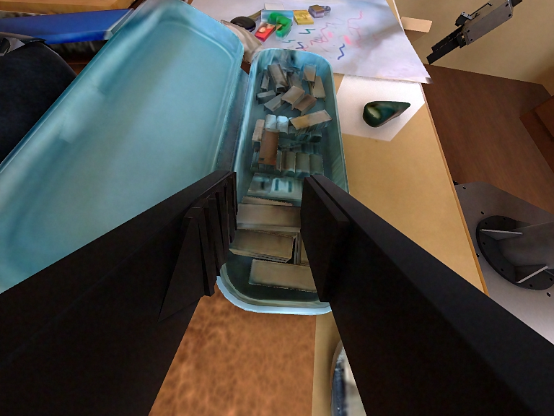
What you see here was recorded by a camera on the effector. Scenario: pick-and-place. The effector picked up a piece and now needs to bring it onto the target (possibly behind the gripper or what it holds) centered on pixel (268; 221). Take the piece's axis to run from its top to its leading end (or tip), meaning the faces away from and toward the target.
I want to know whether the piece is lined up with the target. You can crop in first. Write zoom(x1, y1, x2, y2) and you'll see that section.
zoom(220, 170, 340, 290)
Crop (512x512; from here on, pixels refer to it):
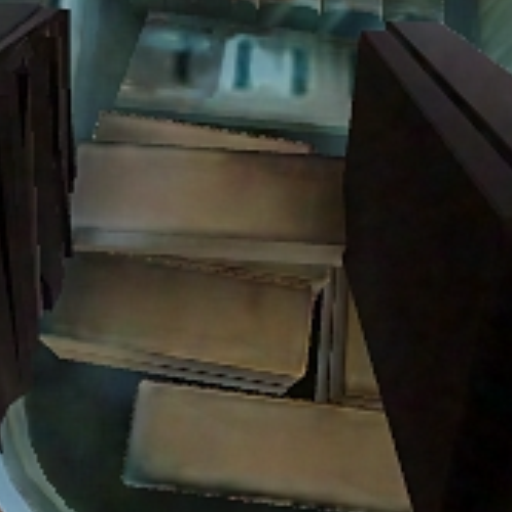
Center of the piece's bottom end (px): (210, 213)
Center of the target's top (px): (206, 219)
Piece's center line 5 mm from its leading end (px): (210, 196)
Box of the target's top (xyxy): [66, 156, 339, 285]
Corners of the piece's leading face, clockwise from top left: (86, 163), (339, 179), (341, 265), (71, 249)
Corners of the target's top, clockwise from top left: (88, 156), (339, 198), (330, 285), (66, 241)
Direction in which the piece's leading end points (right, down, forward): [-0.06, 0.48, 0.87]
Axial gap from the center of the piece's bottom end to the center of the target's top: 0.001 m
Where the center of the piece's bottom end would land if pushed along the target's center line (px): (209, 216)
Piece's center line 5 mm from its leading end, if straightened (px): (211, 199)
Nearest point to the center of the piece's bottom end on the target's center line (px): (206, 216)

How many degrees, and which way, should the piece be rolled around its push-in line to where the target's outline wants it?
5.8° clockwise.

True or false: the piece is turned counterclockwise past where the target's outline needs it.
True

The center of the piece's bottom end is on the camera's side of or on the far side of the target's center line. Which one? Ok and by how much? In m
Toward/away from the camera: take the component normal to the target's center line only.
0.000 m

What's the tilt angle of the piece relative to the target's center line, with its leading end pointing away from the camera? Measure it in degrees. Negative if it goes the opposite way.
-5.3

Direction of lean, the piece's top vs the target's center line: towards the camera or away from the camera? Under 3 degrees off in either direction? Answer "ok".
Away
